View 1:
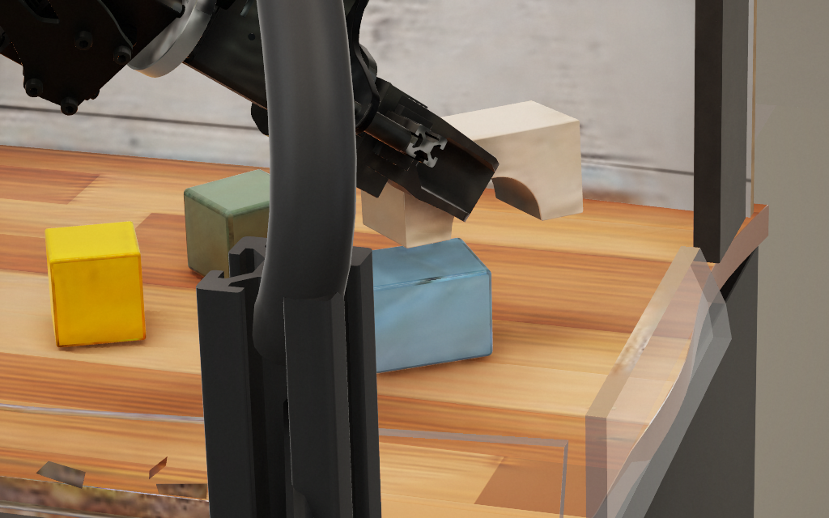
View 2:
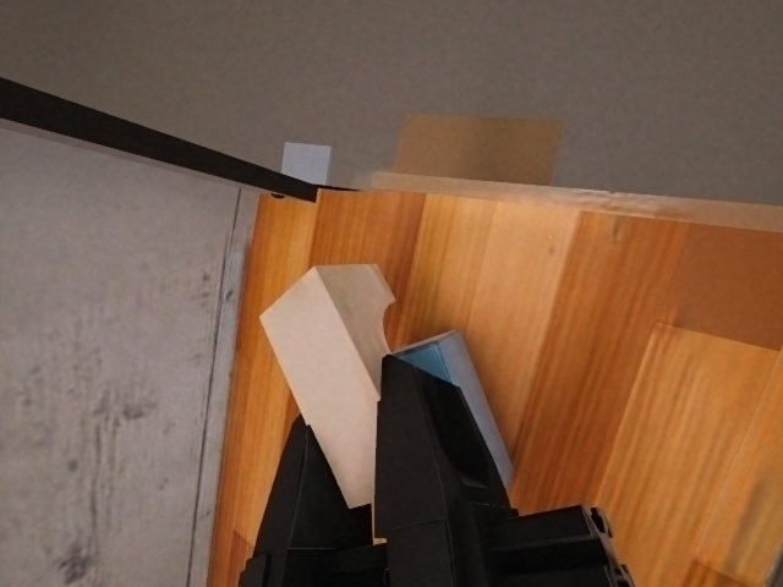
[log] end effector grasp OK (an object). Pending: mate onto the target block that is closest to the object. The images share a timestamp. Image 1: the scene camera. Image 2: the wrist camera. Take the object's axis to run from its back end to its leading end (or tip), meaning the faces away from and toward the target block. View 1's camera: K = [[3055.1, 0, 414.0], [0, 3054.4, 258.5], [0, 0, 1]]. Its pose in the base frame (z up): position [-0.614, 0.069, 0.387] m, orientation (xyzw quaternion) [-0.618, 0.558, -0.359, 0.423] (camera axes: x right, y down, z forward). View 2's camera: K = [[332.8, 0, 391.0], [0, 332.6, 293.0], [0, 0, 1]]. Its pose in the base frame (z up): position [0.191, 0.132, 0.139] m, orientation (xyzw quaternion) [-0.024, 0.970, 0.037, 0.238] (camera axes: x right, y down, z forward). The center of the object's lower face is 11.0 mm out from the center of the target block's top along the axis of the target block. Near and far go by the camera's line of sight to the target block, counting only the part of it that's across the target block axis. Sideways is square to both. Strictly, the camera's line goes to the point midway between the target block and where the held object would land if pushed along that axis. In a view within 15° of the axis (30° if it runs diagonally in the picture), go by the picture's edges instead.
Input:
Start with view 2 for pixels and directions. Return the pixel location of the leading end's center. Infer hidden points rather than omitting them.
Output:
(388, 361)
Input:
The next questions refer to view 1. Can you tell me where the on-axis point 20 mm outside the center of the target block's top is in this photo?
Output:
(379, 205)
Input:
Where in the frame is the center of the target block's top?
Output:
(381, 266)
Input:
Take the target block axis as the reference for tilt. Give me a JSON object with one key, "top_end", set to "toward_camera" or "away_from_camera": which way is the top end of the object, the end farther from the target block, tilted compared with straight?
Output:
{"top_end": "away_from_camera"}
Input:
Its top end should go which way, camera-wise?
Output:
Toward the camera.
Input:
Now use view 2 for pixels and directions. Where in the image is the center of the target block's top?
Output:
(431, 431)
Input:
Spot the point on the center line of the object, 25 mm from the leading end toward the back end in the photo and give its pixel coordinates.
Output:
(339, 384)
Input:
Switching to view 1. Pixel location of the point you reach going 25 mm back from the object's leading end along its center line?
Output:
(469, 140)
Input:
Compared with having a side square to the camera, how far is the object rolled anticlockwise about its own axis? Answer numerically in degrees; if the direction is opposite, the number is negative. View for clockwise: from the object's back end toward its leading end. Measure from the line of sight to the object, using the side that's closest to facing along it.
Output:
28
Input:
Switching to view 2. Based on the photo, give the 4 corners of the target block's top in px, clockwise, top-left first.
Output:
(370, 361), (436, 339), (502, 514), (425, 518)
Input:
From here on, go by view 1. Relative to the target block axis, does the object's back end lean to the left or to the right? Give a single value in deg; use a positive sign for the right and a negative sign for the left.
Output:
-1
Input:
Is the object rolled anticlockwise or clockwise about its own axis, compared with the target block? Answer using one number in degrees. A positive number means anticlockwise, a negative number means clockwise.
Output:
10
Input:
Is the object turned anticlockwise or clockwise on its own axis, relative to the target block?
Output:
anticlockwise
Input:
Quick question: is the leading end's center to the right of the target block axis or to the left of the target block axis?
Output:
right
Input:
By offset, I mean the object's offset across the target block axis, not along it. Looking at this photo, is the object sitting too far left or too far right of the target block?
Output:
It's sitting too far right.
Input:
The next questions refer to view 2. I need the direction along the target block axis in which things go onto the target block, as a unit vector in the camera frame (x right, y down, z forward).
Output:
[0.46, -0.06, 0.88]
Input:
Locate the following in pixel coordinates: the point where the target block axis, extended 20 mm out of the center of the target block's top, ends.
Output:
(407, 459)
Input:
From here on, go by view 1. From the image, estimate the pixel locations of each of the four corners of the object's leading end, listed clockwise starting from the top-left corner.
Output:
(362, 225), (536, 191), (584, 212), (406, 249)
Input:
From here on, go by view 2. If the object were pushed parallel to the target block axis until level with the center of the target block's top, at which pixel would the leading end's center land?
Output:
(401, 353)
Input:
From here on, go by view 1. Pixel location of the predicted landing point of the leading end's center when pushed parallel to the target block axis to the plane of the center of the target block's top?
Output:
(473, 252)
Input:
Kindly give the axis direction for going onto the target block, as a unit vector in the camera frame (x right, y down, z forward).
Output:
[0.03, 0.92, 0.38]
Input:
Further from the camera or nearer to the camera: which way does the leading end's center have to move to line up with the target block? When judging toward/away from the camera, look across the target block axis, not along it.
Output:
nearer
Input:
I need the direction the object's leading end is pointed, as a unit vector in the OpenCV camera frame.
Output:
[0.05, 0.95, 0.30]
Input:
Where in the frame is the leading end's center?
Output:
(473, 219)
